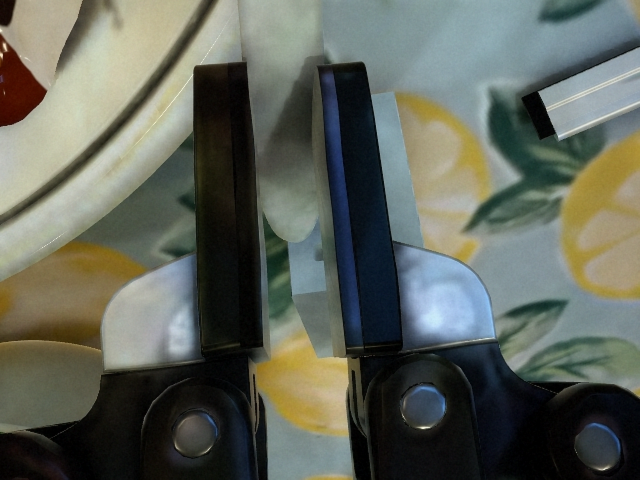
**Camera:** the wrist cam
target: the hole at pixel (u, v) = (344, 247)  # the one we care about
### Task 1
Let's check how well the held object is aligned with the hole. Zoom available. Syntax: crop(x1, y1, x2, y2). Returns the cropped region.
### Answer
crop(140, 90, 430, 380)
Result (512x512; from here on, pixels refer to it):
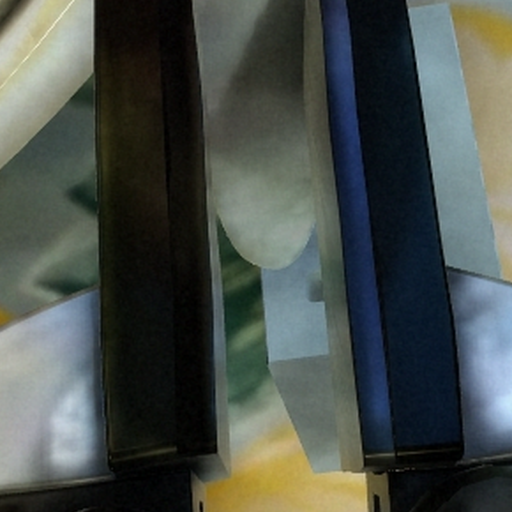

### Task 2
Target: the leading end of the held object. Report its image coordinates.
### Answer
[278, 264]

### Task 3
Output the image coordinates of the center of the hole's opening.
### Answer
[361, 278]

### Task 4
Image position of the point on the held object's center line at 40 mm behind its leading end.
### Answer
[256, 62]

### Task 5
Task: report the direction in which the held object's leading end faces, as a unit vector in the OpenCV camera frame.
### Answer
[0.01, 0.45, 0.89]

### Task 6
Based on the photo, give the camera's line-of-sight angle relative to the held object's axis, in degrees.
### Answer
27 deg

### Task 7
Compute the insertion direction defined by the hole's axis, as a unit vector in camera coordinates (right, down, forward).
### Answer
[0.11, 0.44, 0.89]

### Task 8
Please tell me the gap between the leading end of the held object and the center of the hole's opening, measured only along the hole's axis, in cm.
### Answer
0.7 cm

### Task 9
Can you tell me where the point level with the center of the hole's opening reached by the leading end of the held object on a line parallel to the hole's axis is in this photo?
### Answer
[285, 287]

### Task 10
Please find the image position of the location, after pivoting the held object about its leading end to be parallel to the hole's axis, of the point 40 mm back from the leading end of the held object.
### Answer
[214, 67]

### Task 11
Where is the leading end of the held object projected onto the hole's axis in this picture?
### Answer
[358, 255]

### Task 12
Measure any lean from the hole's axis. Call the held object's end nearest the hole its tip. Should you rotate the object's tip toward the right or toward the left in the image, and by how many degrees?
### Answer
Toward the right, 5°

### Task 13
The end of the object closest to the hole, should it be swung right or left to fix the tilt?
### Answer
It should be swung right.

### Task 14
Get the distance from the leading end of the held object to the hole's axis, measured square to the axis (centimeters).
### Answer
1.0 cm
